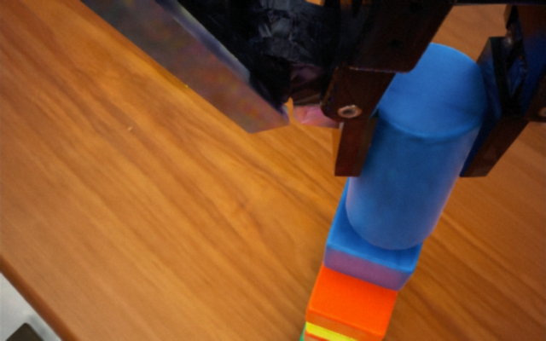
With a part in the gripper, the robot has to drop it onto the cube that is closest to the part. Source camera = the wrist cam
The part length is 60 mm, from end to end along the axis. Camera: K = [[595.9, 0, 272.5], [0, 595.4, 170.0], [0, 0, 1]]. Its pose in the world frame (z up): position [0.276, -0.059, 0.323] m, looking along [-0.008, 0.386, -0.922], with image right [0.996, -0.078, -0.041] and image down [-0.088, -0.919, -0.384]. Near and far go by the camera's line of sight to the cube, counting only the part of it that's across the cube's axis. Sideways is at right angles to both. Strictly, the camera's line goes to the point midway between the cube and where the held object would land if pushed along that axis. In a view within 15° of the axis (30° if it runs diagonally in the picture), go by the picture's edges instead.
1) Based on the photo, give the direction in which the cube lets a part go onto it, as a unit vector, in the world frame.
[0.00, 0.00, -1.00]
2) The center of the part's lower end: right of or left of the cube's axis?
Right
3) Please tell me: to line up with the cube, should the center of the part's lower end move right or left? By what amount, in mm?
Left, 1.6 mm
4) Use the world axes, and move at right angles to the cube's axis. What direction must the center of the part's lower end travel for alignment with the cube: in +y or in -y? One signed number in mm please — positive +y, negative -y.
-2.0
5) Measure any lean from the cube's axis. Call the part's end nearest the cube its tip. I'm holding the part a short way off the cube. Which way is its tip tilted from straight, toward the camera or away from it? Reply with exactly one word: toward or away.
toward
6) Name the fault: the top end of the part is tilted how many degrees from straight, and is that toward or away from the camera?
9 degrees away from the camera
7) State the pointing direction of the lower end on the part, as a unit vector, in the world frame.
[-0.03, -0.15, -0.99]
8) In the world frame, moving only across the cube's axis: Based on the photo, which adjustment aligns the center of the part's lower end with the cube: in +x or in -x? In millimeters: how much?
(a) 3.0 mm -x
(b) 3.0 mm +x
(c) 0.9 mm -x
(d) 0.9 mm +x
a
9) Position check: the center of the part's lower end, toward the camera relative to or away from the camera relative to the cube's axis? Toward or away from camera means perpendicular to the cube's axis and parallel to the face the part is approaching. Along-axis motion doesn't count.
Away
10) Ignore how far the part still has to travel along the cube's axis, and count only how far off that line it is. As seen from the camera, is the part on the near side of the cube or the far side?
far
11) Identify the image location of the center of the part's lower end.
x=391, y=207
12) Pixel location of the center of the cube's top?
x=382, y=218
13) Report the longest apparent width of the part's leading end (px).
94 px
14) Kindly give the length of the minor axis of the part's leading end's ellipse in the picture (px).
81 px
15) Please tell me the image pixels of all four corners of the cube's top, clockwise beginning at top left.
x=351, y=165, x=437, y=192, x=414, y=275, x=324, y=244
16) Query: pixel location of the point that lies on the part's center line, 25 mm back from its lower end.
x=404, y=167
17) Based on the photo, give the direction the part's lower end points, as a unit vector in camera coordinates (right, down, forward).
[0.02, 0.52, 0.85]
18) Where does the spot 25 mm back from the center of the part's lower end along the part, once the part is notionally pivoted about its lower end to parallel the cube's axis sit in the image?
x=404, y=179
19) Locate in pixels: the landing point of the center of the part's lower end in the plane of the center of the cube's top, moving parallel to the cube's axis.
x=390, y=211
